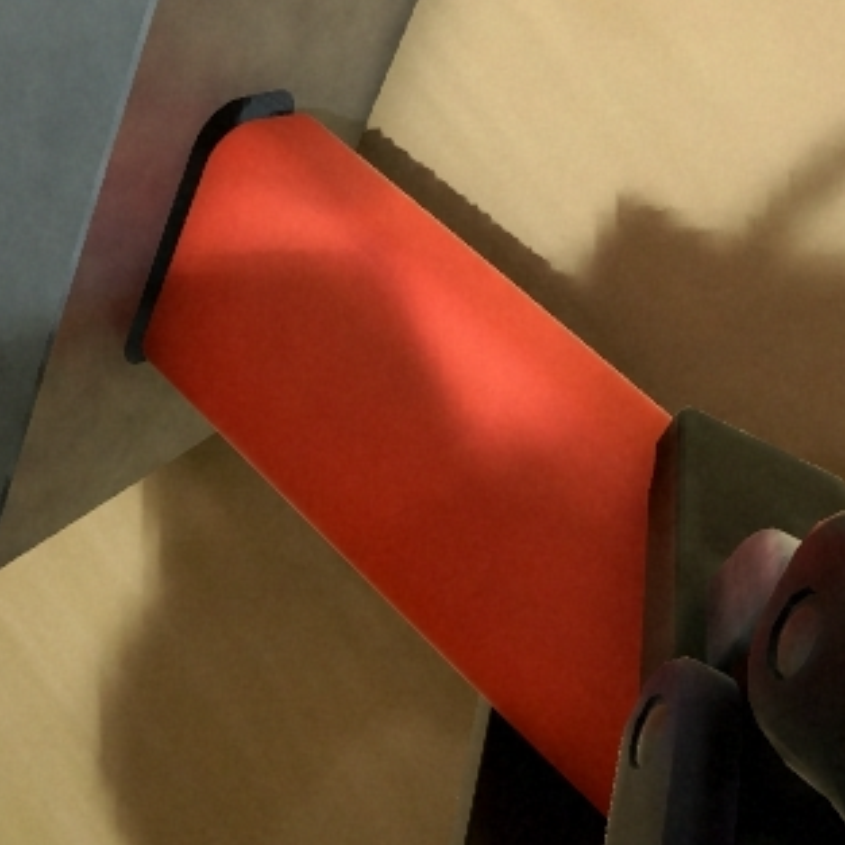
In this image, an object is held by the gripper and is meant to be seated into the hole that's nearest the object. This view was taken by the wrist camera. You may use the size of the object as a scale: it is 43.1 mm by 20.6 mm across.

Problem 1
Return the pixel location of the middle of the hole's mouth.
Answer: (210,230)

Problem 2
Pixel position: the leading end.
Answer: (227,239)

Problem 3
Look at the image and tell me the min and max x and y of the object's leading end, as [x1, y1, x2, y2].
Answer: [142, 111, 313, 357]

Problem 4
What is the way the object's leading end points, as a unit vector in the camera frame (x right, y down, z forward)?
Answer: [-0.72, -0.58, 0.38]

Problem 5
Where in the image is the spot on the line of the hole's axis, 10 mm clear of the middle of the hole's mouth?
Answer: (263,267)

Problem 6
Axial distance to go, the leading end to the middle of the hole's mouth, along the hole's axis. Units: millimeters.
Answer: 2 mm

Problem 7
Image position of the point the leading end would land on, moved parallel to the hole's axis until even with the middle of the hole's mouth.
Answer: (216,232)

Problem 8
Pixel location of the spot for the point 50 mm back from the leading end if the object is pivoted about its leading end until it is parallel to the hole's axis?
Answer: (513,439)

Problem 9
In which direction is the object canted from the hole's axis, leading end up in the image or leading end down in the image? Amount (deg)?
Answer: Up, 7°

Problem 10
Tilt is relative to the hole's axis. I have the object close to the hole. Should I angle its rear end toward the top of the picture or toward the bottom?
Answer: Top

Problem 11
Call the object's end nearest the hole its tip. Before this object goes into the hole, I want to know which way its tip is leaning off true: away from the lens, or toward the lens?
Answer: Away from the lens

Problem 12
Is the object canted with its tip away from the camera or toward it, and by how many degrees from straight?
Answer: Tip away from the camera, 5°
